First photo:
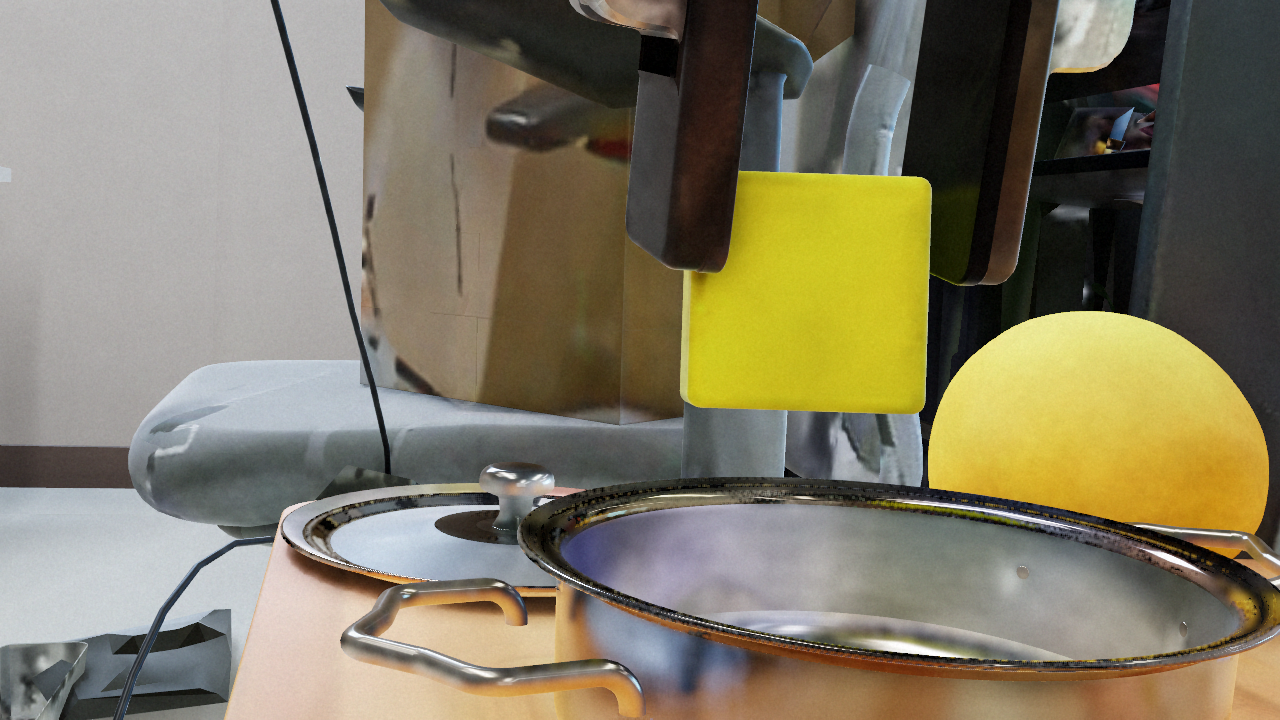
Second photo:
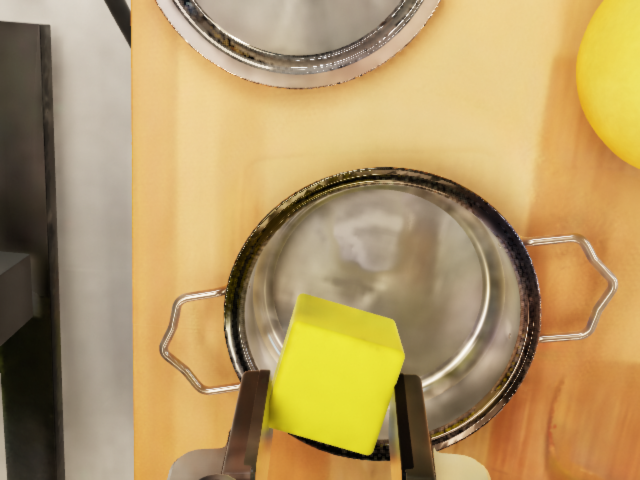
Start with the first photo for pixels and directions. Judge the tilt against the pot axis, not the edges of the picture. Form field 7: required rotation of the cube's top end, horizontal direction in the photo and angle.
Right, 2°
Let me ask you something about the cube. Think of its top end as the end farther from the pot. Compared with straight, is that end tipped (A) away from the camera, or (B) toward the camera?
A
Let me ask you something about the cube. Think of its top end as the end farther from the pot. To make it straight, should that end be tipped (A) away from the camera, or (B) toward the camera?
B
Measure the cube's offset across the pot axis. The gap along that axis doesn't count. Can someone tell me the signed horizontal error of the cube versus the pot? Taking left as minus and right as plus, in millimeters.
-14 mm
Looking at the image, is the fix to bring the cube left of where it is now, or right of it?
The fix is to bring it right.
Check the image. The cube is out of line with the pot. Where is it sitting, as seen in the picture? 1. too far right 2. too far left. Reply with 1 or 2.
2
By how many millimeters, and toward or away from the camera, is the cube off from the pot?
7 mm toward the camera.
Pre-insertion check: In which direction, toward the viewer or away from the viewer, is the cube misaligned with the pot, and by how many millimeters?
Toward the viewer, 7 mm
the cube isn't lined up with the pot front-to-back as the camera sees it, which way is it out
forward, toward the camera
